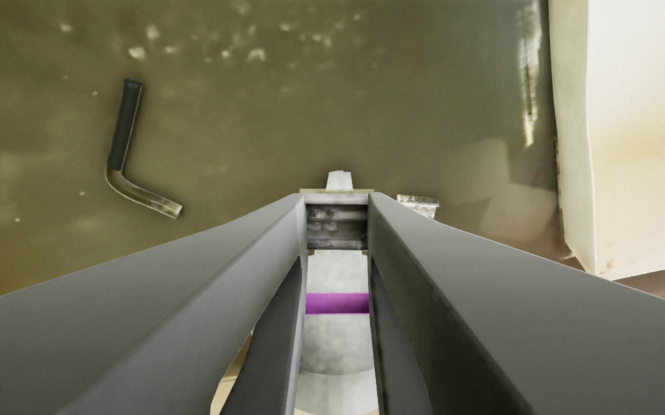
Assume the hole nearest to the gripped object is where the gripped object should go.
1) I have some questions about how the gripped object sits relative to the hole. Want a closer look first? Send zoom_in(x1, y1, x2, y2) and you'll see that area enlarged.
zoom_in(270, 150, 490, 370)
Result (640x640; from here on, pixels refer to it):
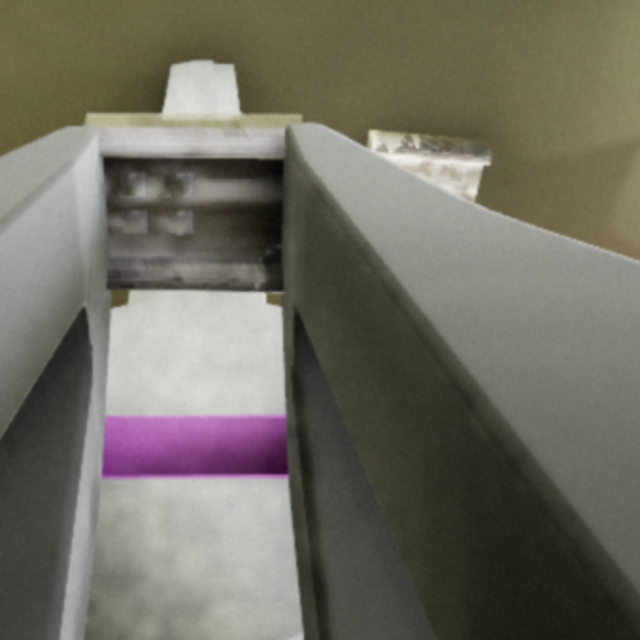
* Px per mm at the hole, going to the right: 12.7
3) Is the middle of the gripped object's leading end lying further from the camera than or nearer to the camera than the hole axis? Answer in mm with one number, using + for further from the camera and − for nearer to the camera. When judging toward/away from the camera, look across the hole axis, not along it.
2.3
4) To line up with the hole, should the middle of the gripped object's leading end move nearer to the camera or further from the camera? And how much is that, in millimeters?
2.3 mm nearer
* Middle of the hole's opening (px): [192, 445]
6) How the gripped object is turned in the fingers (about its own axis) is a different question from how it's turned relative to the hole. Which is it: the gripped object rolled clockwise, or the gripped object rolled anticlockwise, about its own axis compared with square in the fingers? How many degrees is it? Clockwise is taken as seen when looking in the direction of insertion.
3 deg clockwise
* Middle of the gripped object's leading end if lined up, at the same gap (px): [187, 300]
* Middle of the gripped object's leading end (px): [196, 281]
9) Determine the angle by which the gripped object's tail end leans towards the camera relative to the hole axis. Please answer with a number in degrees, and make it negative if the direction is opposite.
-1
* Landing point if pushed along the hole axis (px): [201, 425]
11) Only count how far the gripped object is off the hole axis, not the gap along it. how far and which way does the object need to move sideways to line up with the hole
0.7 mm left
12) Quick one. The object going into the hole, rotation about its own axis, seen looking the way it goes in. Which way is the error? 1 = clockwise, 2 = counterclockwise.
1
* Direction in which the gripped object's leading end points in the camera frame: [0.03, 0.86, 0.51]
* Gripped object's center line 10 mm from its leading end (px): [193, 166]
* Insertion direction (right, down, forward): [0.03, 0.86, 0.52]
